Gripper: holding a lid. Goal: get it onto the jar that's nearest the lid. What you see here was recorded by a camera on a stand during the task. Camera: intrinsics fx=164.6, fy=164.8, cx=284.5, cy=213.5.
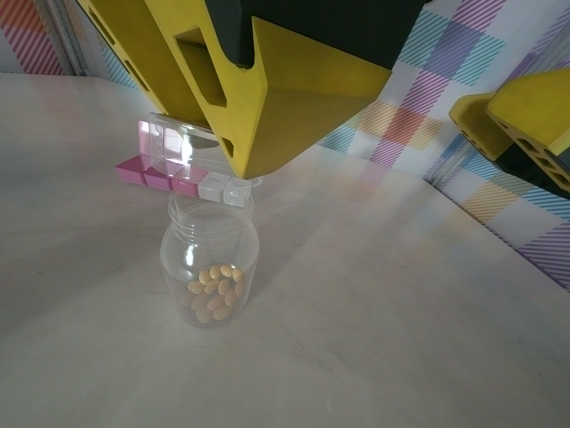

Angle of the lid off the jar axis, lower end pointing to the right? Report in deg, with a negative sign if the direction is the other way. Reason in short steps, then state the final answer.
Lower end at (213, 170)
10 mm back along its center line: (216, 144)
If it were straight, that would be at (213, 145)
The difference has a component of 2.6 px to the right
At about 3.01 px/mm, that's 2.6 / 3.01 = 0.9 mm
Its tail end leans asin(0.9 / 10) = 5° that way, so its lower end points to the left
Final answer: -5
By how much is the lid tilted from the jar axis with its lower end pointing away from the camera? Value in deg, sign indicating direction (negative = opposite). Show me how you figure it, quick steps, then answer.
If it were straight, the lid would be seen about 62° from end-on
It's seen about 76° from end-on
Its tail end leans 76 - 62 = 14° further from the camera, so its lower end points nearer to the camera
Final answer: -14
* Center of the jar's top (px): (214, 196)
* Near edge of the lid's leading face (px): (215, 186)
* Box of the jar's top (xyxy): [168, 176, 252, 222]
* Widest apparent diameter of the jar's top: 84 px
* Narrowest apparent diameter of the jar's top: 46 px
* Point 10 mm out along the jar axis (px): (214, 176)
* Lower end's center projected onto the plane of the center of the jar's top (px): (214, 196)
